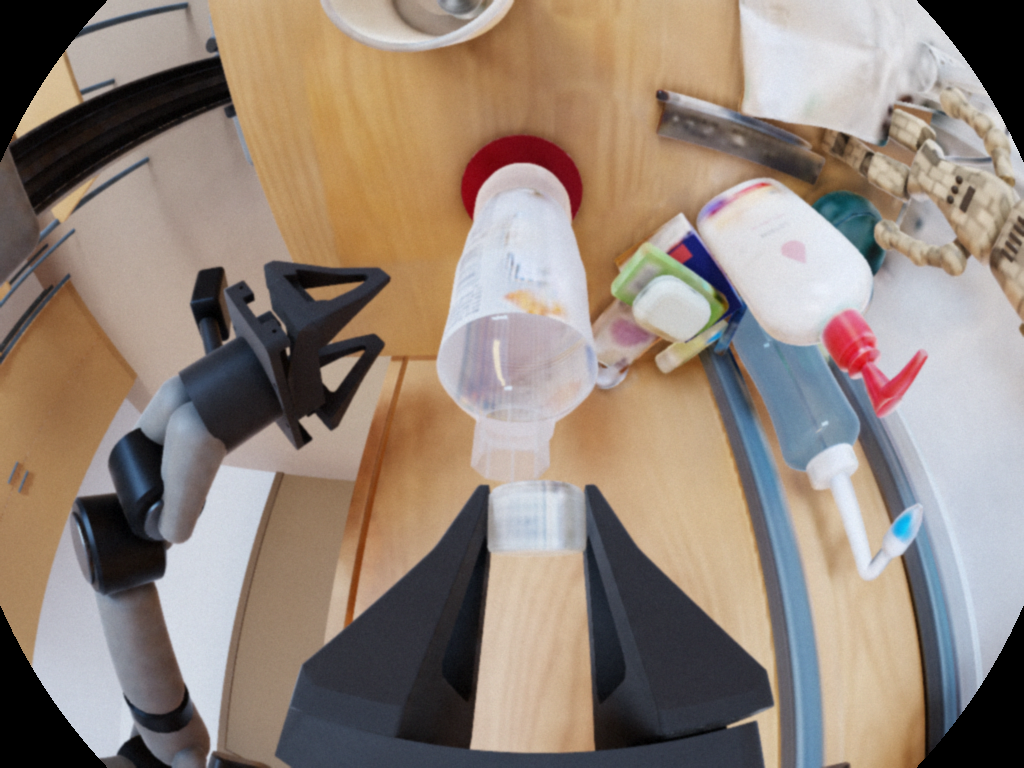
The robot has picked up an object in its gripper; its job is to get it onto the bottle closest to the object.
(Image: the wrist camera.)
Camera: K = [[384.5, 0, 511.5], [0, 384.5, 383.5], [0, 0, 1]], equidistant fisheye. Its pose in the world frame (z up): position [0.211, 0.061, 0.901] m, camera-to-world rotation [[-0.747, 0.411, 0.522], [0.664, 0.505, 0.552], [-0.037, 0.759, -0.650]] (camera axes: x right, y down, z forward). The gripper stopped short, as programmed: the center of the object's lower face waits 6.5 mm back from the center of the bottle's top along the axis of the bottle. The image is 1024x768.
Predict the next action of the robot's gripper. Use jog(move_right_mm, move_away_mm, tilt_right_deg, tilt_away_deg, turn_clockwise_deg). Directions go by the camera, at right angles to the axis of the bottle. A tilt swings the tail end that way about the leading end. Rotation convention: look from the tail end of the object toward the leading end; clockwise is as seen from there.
jog(-8.4, -3.3, -1, -11, 0)

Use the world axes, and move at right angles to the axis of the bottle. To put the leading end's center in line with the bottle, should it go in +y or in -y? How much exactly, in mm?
7.9 mm -y

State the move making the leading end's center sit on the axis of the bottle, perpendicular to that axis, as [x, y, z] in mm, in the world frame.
[4.2, -7.9, 0.0]

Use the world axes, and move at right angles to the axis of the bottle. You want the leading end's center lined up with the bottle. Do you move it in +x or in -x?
+x

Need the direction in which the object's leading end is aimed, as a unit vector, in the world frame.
[-0.11, -0.15, -0.98]
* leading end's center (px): [536, 491]
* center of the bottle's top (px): [509, 466]
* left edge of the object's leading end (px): [492, 490]
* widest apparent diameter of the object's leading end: 89 px
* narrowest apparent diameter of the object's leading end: 21 px
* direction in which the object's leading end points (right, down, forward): [0.01, -0.87, 0.50]
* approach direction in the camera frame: [0.04, -0.76, 0.65]
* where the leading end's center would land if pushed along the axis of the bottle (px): [536, 472]
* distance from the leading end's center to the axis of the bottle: 9.0 mm
